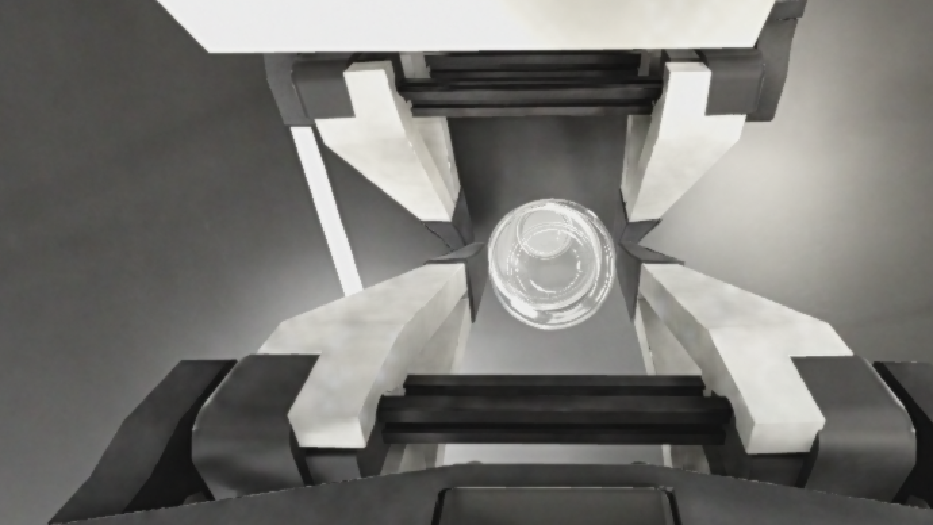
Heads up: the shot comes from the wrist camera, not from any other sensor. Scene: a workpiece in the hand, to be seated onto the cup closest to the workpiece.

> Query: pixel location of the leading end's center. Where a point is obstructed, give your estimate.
[552, 263]

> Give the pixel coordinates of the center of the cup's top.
[544, 258]

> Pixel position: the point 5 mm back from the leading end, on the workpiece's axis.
[552, 265]

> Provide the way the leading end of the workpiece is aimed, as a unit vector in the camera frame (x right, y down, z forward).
[0.00, -0.01, 1.00]

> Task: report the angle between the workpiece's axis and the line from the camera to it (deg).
8°

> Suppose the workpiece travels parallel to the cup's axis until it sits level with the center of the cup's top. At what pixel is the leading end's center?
[552, 258]

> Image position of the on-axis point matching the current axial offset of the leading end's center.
[544, 263]

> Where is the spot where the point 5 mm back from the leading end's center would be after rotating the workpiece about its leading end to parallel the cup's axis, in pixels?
[552, 268]

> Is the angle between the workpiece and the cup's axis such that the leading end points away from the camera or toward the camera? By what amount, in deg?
Away, 13°

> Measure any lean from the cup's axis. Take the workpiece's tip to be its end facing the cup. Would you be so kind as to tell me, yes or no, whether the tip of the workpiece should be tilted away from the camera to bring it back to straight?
No

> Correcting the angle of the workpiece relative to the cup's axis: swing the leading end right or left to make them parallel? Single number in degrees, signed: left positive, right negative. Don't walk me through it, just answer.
1
